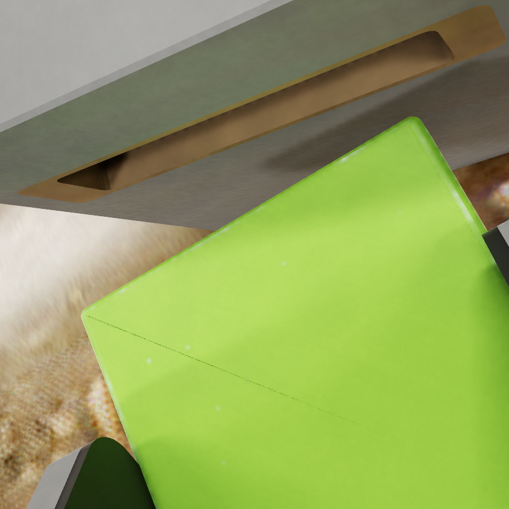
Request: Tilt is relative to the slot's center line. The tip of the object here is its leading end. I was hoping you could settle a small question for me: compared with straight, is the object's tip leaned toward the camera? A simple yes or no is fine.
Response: No
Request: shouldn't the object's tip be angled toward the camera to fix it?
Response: yes
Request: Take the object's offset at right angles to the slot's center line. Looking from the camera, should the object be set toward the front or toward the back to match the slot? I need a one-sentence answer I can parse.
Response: It should be set toward the front.
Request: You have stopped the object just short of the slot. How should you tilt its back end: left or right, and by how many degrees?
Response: Left, 11°
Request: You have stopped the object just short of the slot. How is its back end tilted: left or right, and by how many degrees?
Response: Right, 11°
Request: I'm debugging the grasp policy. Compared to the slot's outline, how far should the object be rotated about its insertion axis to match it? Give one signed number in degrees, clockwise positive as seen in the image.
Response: -5°
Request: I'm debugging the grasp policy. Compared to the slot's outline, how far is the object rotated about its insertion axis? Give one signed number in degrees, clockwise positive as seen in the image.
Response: 5°
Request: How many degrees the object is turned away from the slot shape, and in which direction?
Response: 5° clockwise
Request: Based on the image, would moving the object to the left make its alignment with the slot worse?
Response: Yes
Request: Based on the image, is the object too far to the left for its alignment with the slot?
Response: Yes
